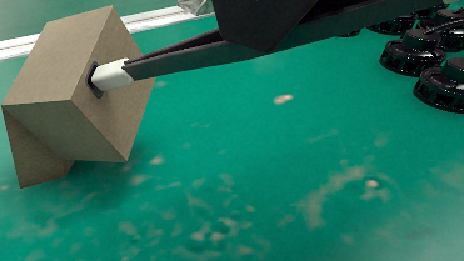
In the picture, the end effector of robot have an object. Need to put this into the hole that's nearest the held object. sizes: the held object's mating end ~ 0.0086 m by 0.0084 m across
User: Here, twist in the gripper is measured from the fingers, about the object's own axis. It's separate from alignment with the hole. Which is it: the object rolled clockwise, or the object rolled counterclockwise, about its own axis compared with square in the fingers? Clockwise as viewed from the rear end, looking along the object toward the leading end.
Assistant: Counterclockwise
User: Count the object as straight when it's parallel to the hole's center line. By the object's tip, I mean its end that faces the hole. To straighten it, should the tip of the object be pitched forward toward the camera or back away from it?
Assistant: The tip should be pitched forward toward the camera.
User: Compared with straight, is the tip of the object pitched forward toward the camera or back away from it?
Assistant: The tip is pitched back away from the camera.
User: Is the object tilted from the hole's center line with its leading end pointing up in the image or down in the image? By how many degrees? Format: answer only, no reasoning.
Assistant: Down, 6 degrees
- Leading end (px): (98, 79)
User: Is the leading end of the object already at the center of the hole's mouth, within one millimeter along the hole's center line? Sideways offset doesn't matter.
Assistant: Yes
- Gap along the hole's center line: 0.9 mm
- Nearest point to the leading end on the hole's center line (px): (98, 80)
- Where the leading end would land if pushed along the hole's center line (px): (97, 79)
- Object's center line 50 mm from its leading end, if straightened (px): (214, 65)
